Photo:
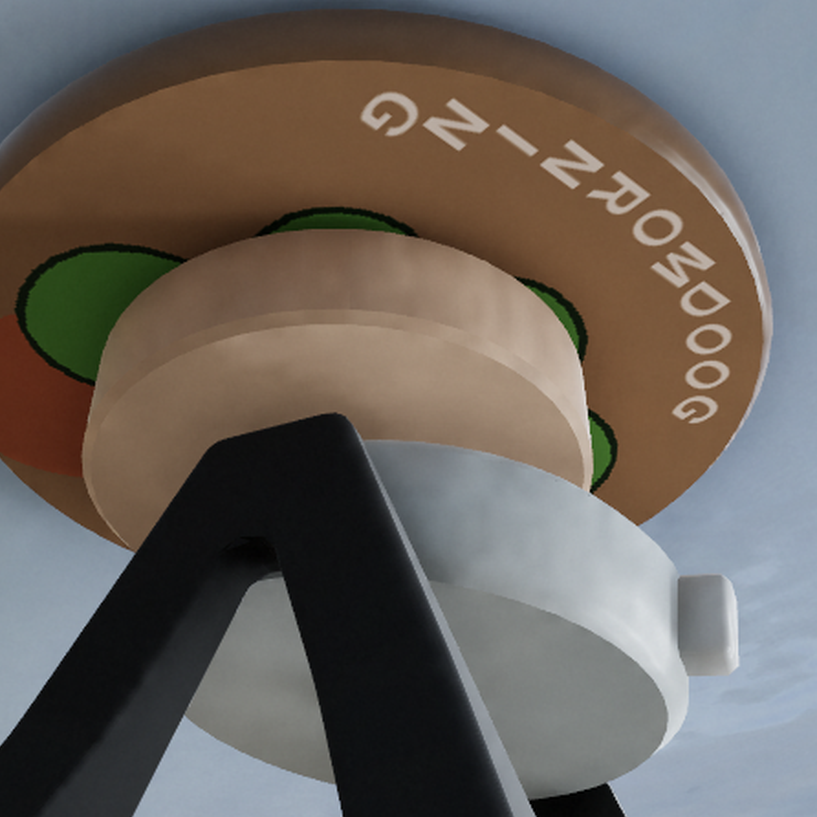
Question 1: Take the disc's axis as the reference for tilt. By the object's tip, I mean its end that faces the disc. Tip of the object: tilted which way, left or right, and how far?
8° to the right
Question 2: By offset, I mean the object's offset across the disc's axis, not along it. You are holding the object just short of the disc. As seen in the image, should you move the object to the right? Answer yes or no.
No
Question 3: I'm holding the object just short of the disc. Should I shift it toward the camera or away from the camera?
I should shift it toward the camera.
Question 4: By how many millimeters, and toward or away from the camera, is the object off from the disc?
3.6 mm away from the camera.
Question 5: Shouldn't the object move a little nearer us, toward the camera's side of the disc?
Yes
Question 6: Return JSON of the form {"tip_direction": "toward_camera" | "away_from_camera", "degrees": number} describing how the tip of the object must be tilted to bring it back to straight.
{"tip_direction": "away_from_camera", "degrees": 3}
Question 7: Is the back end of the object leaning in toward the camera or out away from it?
away
